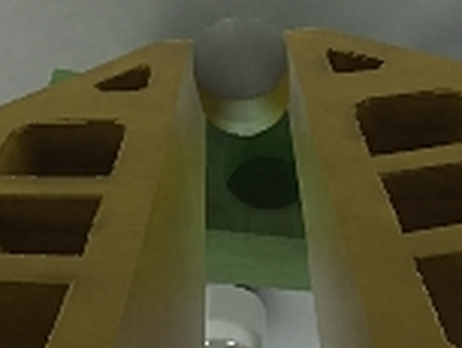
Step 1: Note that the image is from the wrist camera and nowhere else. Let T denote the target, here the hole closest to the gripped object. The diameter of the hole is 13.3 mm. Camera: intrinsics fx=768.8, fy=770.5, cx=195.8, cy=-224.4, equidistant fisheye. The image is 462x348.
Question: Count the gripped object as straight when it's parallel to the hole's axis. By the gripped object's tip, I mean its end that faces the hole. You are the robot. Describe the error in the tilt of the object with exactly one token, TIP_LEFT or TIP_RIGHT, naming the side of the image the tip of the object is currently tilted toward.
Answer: TIP_RIGHT

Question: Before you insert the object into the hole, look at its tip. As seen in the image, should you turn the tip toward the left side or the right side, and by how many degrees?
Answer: The left side, 3 degrees

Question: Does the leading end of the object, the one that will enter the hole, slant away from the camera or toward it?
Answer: away

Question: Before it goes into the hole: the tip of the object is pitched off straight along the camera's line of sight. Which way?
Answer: Away from the lens

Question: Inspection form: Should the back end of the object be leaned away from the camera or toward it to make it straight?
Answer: The back end should be leaned 2° away from the camera.

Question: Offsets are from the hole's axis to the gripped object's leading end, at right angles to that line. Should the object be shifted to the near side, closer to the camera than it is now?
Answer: Yes

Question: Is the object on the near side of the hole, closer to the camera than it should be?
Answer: No

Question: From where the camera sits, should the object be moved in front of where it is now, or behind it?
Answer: in front

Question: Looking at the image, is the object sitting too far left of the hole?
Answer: Yes
